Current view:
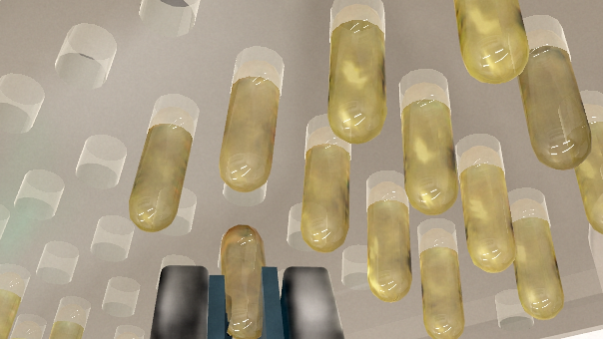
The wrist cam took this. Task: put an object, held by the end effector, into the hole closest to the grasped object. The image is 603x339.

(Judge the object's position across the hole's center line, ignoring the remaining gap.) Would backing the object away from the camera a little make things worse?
Yes
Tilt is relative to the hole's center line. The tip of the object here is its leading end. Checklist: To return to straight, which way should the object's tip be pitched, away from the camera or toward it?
The tip should be pitched 18° toward the camera.
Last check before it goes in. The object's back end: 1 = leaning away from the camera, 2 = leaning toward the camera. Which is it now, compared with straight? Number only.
2
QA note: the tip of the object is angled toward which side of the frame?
Left
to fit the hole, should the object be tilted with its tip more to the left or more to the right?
right
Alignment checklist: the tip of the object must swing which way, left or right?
right
